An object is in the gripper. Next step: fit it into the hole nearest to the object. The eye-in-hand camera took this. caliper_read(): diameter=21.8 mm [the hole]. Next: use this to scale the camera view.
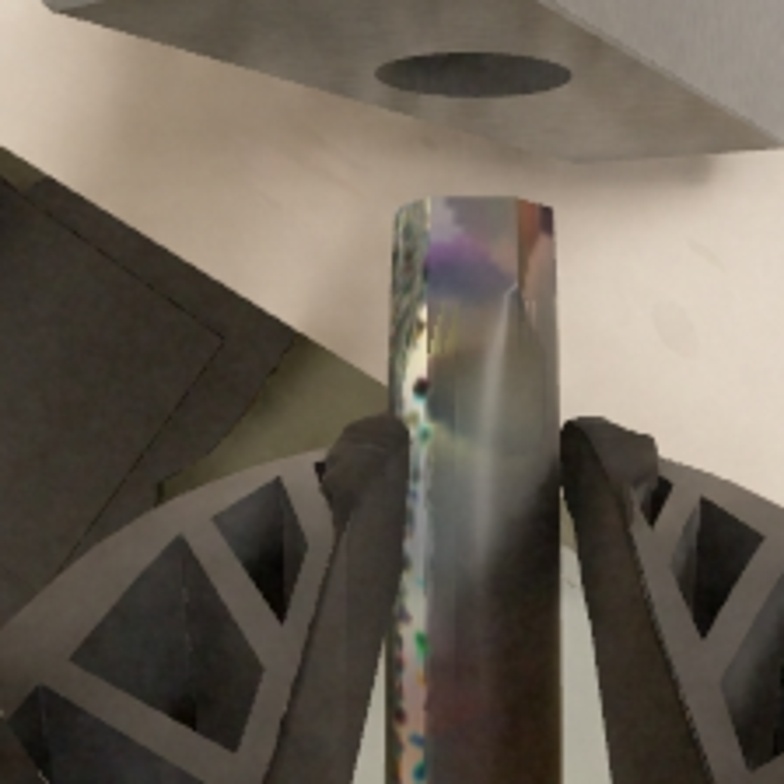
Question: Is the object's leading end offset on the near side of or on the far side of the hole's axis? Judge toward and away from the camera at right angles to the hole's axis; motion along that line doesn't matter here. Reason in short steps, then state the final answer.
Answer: Leading end at (474, 207), hole at (473, 77)
Gap along the axis ≈ 13.9 mm
Pushed straight in, it lands at (474, 88)
Its miss has a component of 11.0 px to the far side
Scale that way ≈ 1.96 px/mm
Offset = 11.0 / 1.96 = 5.6 mm
Answer: far side

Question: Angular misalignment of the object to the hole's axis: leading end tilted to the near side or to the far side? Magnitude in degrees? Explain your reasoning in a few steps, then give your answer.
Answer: If it were straight, the object would be seen about 84° from end-on
It's seen about 82° from end-on
Its back end leans 84 - 82 = 2° to the near side, so its leading end points to the far side
Answer: far side, 2°
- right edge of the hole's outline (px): (572, 78)
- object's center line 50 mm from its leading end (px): (474, 664)
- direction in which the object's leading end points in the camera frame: [-0.01, -0.99, 0.13]
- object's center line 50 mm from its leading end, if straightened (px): (472, 657)
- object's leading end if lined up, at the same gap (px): (473, 202)
